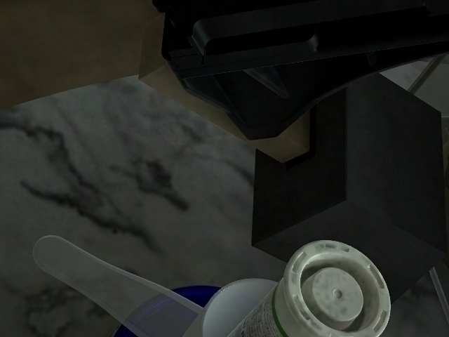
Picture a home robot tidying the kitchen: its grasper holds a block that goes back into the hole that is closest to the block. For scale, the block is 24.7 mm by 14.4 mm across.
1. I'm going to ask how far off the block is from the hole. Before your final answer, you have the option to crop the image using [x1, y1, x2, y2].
[60, 0, 330, 270]
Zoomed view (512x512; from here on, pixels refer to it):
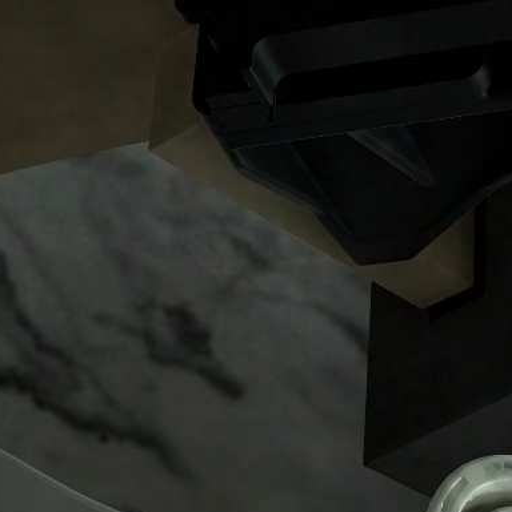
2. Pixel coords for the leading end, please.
(449, 247)
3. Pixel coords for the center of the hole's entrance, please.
(458, 254)
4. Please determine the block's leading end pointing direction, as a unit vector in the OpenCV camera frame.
[0.71, 0.40, 0.58]
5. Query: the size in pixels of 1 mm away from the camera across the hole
2.8
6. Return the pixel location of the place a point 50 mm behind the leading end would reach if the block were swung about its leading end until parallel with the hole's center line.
(266, 143)
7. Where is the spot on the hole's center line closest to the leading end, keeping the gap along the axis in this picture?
(452, 251)
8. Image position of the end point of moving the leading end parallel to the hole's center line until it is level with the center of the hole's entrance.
(454, 250)
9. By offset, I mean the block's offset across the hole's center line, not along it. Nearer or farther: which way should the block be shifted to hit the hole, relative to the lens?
Nearer
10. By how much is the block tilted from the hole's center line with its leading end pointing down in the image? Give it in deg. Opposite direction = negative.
1
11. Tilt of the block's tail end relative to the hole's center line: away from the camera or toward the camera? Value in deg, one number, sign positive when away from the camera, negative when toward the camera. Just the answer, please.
-2
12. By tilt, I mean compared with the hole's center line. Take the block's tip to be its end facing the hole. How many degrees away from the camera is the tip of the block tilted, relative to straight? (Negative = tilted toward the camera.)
2°
